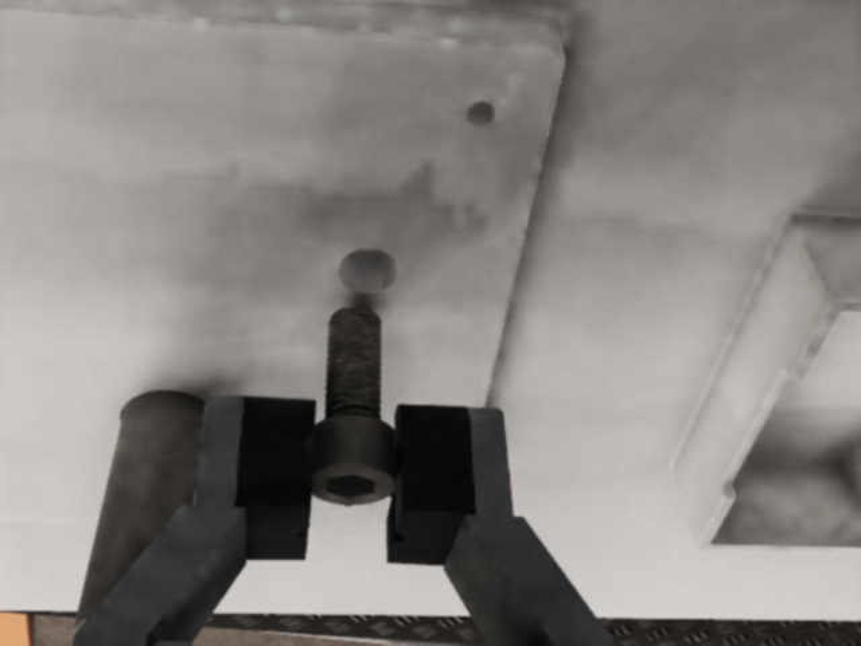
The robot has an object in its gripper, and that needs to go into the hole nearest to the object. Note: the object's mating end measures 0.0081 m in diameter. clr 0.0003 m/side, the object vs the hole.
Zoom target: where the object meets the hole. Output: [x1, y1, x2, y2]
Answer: [220, 170, 540, 490]
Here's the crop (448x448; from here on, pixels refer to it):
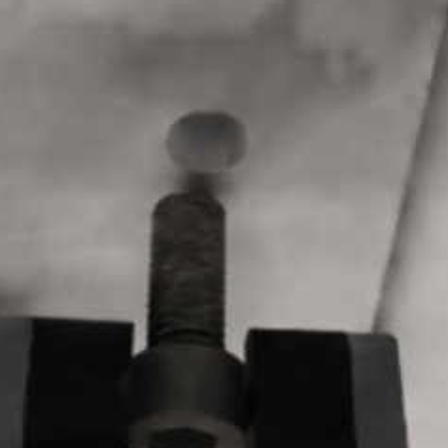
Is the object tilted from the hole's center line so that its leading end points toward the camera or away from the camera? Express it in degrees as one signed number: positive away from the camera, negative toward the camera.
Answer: -10
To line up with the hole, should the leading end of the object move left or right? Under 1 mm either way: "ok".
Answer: right
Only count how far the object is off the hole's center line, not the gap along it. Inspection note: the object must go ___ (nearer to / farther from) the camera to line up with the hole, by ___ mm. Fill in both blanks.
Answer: Nearer to, 6.9 mm
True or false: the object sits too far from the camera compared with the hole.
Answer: True
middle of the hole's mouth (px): (208, 142)
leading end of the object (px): (188, 211)
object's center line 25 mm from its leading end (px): (184, 413)
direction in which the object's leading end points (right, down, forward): [-0.03, -0.81, 0.58]
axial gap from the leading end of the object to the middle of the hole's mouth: 3.7 mm
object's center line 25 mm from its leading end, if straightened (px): (187, 389)
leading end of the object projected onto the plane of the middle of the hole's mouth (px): (189, 188)
